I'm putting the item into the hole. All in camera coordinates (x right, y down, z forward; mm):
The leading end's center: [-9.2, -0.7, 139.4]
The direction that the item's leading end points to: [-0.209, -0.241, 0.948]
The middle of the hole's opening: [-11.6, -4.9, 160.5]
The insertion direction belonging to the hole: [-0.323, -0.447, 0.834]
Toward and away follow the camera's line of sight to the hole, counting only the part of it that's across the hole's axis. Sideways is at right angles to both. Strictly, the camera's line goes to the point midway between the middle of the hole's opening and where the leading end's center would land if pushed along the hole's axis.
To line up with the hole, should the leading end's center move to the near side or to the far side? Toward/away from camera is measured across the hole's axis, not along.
far side
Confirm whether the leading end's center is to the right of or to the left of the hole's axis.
left
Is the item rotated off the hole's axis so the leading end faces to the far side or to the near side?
far side
